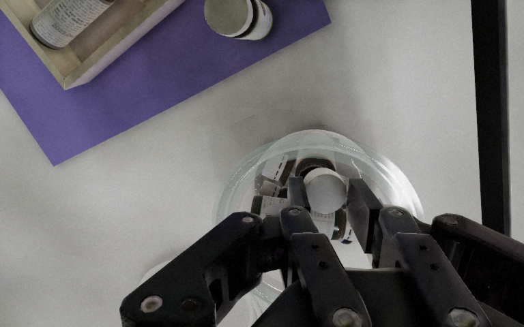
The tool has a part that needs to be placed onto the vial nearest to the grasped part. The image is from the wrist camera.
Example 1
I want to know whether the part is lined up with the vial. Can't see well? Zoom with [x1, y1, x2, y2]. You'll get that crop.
[290, 130, 390, 230]
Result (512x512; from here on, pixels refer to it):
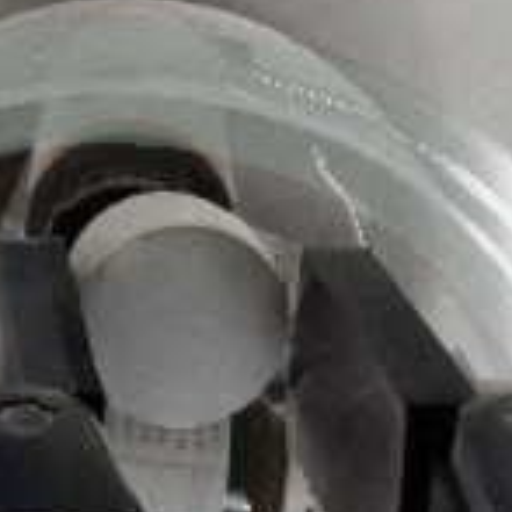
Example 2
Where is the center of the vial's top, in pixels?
(128, 264)
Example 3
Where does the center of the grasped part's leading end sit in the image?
(160, 285)
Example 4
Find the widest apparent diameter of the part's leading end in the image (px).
198 px
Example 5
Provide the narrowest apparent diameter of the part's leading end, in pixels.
185 px
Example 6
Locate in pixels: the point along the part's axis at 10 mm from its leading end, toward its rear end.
(176, 316)
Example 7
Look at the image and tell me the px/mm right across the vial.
9.4
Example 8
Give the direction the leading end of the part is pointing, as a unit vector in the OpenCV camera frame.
[0.02, -0.24, 0.97]
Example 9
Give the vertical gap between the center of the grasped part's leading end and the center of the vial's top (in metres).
0.0045 m
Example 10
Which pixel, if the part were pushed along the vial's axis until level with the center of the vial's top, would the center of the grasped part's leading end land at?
(160, 268)
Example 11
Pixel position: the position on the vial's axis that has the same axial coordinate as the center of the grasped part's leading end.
(127, 281)
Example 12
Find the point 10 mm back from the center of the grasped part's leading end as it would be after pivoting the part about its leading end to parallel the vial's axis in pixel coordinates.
(161, 326)
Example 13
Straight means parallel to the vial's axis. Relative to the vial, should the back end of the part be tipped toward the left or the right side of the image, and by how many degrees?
Toward the left side, 8 degrees
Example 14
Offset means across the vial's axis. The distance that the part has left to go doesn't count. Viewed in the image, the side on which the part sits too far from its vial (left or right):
Right
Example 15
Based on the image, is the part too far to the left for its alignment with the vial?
No
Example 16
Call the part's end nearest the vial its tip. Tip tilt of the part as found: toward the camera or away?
As found, the tip is tilted 6° away from the camera.
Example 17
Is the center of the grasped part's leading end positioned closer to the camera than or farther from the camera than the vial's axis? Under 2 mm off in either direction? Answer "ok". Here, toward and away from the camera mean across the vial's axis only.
ok
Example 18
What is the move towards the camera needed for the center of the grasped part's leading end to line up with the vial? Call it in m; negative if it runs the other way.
0.0004
